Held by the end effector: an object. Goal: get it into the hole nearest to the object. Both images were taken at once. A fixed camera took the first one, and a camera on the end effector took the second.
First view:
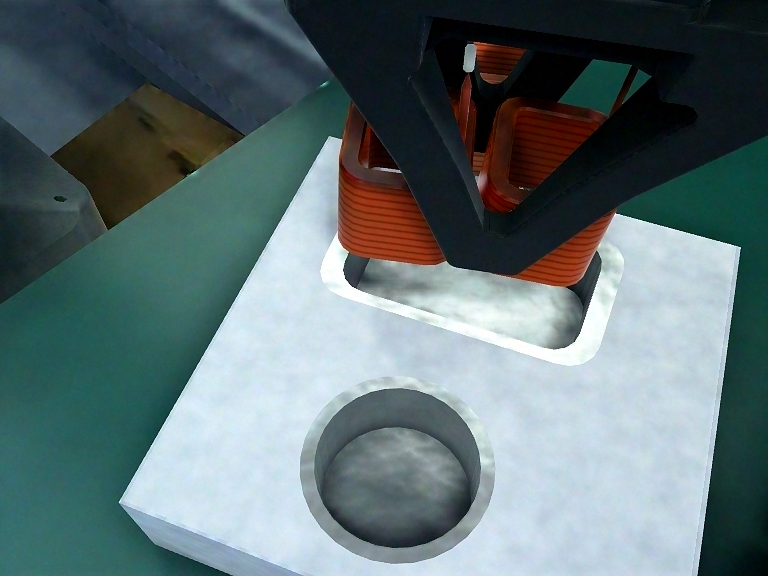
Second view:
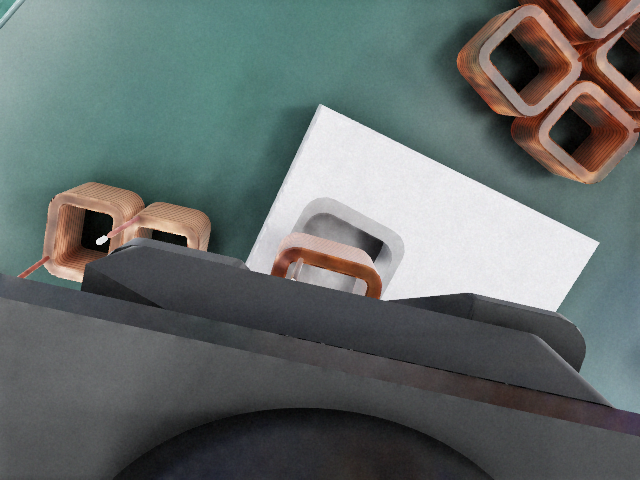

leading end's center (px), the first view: (465, 217)
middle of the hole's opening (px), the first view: (472, 263)
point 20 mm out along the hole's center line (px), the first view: (482, 206)
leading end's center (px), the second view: (309, 319)
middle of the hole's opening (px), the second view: (319, 298)
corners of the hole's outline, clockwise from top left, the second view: (311, 205), (400, 246), (326, 382), (242, 348)
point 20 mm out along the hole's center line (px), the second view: (321, 323)
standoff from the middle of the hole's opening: 12.2 mm
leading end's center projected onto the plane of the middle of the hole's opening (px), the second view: (309, 304)
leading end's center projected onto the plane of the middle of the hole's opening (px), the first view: (460, 251)
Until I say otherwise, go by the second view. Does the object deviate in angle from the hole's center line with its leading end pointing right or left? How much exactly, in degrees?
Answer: right, 1 deg
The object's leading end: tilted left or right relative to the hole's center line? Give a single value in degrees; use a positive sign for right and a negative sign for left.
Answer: 1
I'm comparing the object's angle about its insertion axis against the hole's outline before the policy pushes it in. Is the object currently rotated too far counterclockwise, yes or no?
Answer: Yes.
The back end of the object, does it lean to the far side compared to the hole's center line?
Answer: no
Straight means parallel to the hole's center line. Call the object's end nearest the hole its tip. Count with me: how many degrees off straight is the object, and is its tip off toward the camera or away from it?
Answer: 4 degrees, away from the camera.
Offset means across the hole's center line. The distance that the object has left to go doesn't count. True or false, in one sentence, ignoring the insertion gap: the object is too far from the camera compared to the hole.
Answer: True, it is too far from the camera.
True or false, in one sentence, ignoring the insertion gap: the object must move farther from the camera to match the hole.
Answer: False, it must not move farther from the camera.
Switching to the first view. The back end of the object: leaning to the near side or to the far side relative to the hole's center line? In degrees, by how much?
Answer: far side, 2 deg
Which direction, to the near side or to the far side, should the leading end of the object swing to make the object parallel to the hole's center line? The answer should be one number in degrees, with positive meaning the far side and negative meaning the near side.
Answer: 2
